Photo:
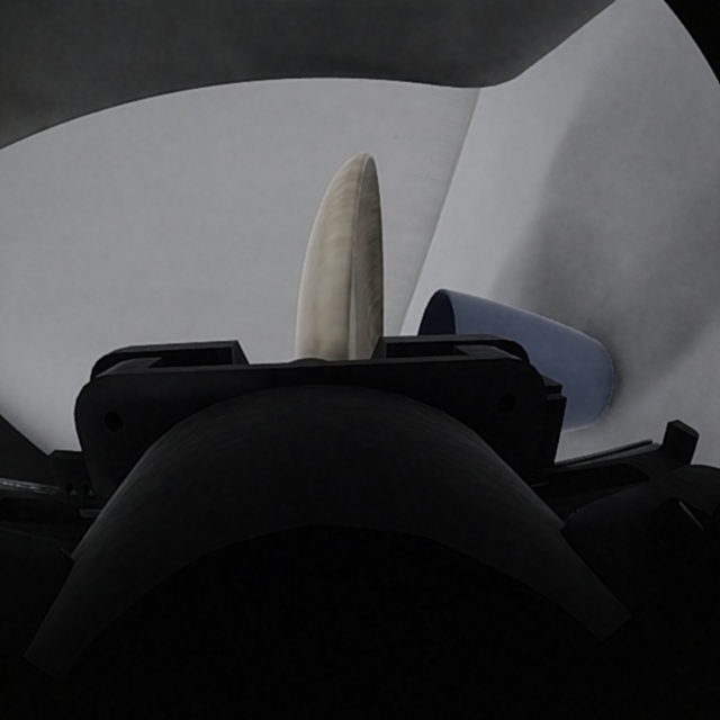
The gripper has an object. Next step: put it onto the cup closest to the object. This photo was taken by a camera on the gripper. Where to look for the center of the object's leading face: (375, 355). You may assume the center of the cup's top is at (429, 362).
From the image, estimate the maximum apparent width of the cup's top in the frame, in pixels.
152
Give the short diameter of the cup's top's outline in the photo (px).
43
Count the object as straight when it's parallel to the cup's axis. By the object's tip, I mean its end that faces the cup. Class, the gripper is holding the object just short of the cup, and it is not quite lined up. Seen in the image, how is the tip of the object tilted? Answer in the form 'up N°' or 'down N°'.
up 6°
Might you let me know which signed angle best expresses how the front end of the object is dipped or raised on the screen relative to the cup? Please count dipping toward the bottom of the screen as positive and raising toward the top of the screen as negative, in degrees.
-6°
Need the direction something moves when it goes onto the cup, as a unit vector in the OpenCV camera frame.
[0.99, 0.12, 0.09]
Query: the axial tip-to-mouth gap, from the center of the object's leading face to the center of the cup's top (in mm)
28.8
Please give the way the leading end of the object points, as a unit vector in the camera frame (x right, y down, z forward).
[0.99, 0.03, -0.10]
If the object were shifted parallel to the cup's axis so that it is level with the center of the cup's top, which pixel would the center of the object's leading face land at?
(429, 362)
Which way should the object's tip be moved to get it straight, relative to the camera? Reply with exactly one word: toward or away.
away
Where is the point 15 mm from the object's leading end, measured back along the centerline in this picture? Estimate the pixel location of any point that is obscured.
(345, 354)
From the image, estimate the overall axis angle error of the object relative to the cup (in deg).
13
